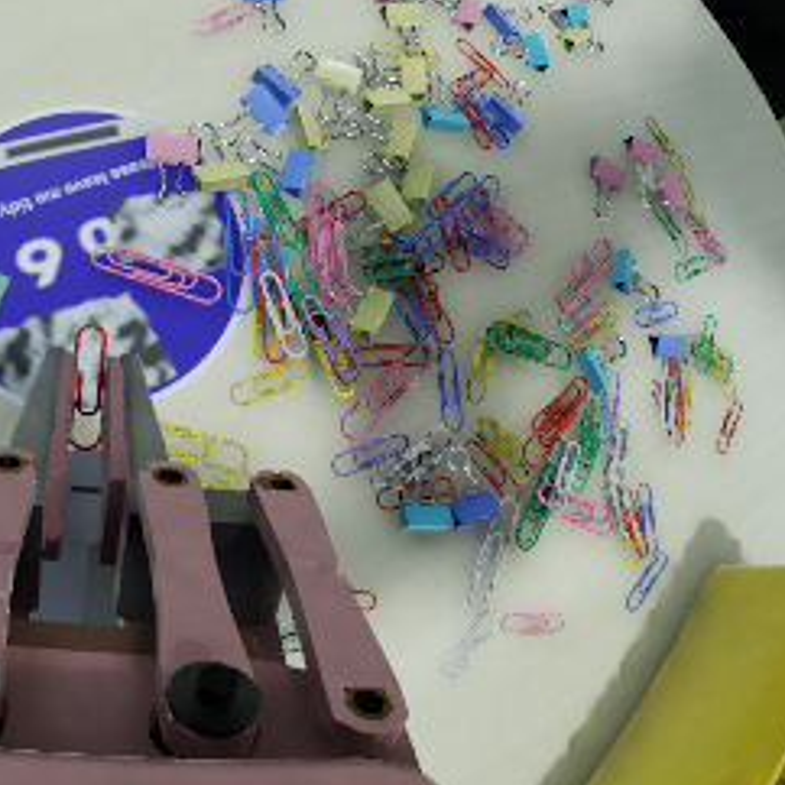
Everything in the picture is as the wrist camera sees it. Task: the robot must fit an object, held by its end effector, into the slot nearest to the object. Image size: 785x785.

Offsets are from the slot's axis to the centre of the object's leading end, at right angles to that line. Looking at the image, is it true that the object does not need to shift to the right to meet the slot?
No

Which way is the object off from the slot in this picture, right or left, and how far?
Left, 2.8 mm
